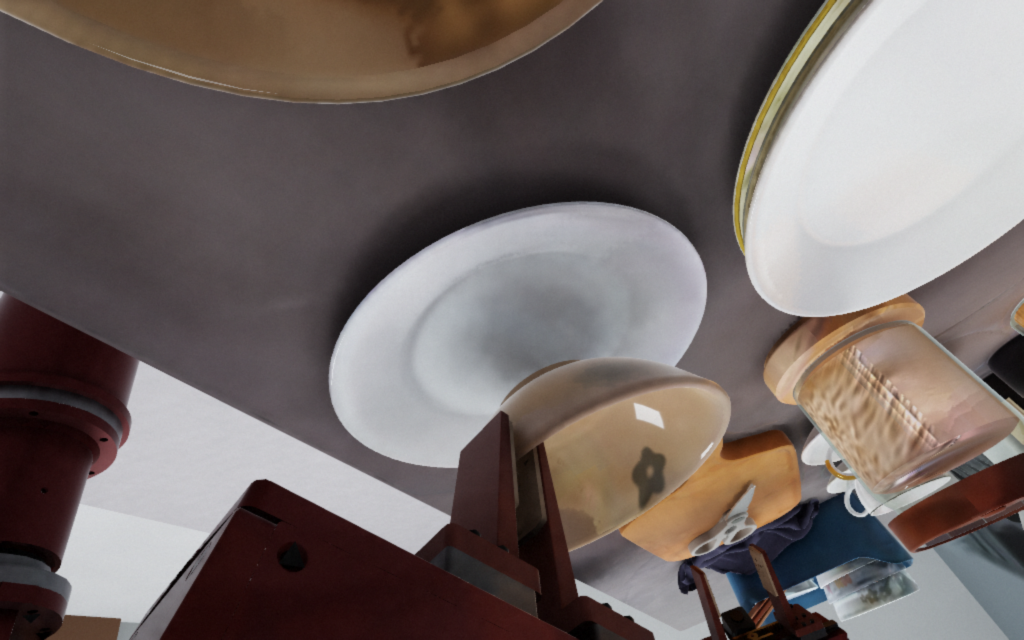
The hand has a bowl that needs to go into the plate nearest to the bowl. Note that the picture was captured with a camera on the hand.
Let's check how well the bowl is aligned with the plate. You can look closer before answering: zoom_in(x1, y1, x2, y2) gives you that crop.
zoom_in(210, 0, 800, 590)
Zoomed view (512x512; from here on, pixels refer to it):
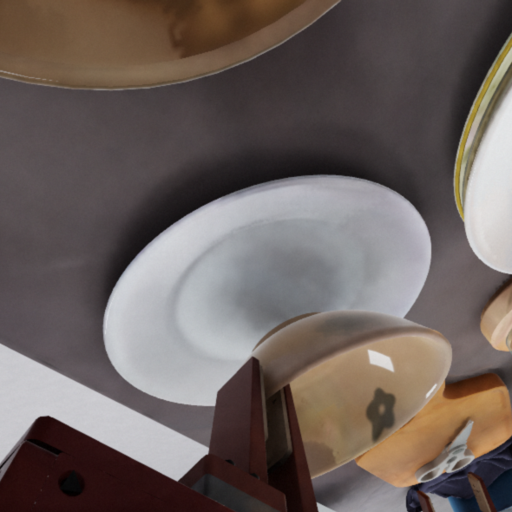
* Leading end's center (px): (295, 348)
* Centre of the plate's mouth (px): (278, 319)
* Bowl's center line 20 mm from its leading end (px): (311, 376)
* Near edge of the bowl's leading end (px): (285, 321)
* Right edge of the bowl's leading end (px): (341, 324)
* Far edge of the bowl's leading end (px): (305, 371)
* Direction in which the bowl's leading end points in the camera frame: [-0.38, -0.65, 0.66]
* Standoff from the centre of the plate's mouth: 6.0 mm
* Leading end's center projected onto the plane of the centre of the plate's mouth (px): (292, 339)

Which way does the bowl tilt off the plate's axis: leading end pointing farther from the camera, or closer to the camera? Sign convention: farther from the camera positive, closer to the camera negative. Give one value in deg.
1

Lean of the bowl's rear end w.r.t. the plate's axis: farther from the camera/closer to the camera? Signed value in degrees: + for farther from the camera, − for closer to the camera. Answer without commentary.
-1

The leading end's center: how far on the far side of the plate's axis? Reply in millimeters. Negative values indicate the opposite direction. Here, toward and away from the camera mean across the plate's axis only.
24.3

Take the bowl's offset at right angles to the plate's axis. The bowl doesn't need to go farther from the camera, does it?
No, it doesn't.

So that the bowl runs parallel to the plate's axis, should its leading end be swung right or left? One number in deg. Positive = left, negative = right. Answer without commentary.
-6

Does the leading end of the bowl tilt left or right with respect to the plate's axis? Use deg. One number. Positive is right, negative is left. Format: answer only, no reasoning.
-6
